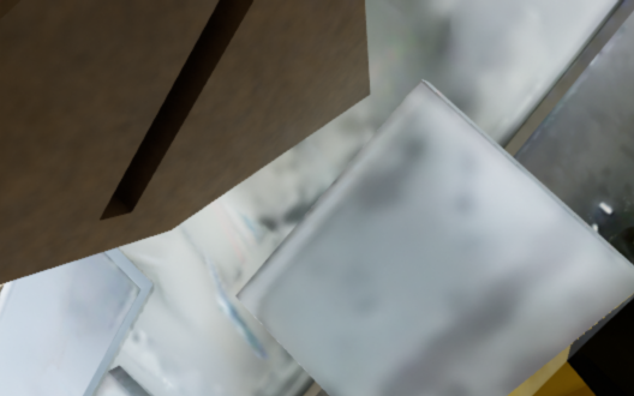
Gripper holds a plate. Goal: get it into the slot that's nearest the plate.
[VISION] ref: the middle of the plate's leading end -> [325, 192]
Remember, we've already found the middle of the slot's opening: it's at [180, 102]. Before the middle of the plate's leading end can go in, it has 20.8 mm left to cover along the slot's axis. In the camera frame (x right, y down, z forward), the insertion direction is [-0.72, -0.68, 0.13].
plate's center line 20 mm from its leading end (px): [429, 294]
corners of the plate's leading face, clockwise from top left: [416, 74], [425, 78], [251, 289], [233, 296]
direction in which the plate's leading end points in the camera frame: [-0.71, -0.69, 0.14]
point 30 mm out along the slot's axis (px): [343, 259]
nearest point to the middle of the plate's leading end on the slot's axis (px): [291, 209]
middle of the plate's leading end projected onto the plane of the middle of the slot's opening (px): [222, 94]

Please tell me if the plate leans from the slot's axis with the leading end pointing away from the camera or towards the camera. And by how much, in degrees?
away, 0.6°

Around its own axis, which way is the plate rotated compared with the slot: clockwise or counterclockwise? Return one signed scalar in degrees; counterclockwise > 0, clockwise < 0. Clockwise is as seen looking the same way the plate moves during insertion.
-7.2

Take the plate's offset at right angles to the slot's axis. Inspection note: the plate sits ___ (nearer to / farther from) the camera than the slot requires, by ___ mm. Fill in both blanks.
Farther from, 7 mm

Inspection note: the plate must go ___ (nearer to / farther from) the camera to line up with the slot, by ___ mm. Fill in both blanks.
Nearer to, 7 mm

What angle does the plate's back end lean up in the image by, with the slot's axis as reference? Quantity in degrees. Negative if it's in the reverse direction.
-0.7
